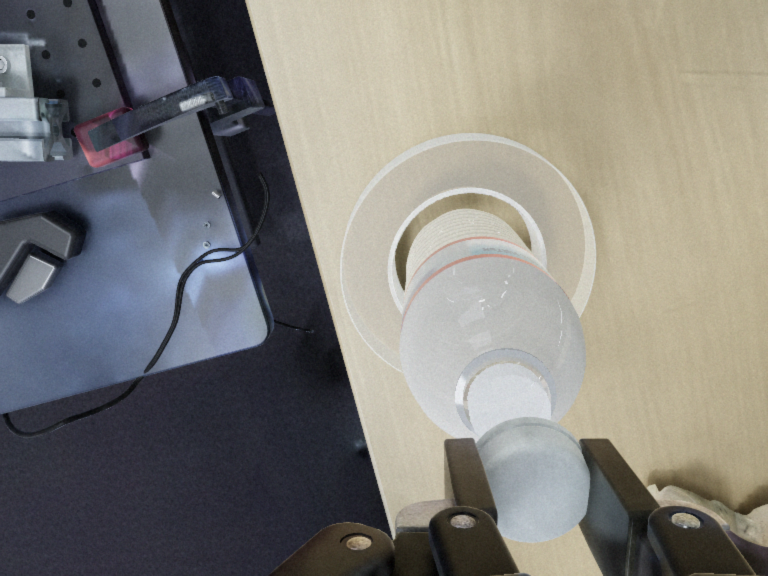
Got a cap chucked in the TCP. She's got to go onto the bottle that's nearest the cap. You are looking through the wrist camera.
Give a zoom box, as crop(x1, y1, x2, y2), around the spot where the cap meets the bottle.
crop(400, 300, 660, 560)
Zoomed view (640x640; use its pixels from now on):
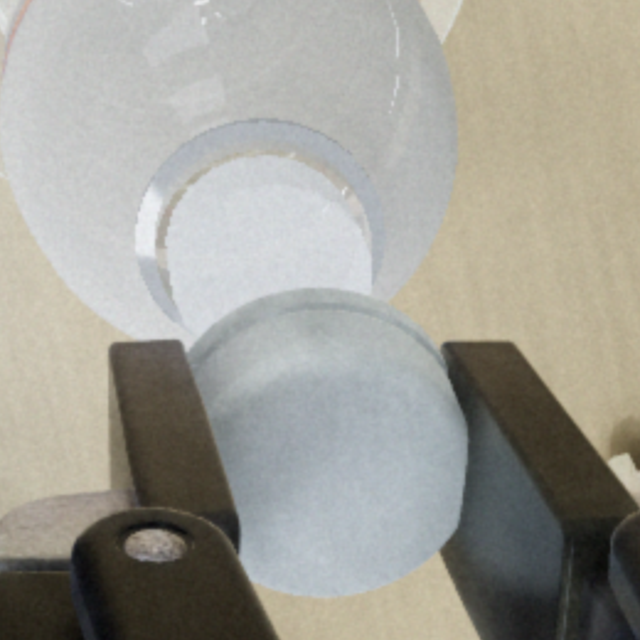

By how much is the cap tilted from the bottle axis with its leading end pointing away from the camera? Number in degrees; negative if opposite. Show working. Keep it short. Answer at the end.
If it were straight, the cap would be seen about 30° from end-on
It's seen about 35° from end-on
Its tail end leans 35 - 30 = 5° away from the camera, so its leading end points towards the camera
=> -5

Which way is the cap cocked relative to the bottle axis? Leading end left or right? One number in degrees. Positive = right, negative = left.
0

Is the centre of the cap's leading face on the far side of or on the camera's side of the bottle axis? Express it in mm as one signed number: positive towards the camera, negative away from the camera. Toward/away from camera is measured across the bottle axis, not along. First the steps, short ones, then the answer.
Leading end at [309, 411], bottle at [271, 278]
Gap along the axis ≈ 22.6 mm
Pushed straight on, it lands at [278, 309]
Its miss has a component of 31.9 px away from the camera
Scale that way ≈ 8.28 px/mm
Offset = 31.9 / 8.28 = 3.9 mm
=> -3.9

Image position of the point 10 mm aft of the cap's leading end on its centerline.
[328, 474]

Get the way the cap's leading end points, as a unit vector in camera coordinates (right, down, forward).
[0.02, -0.33, 0.94]
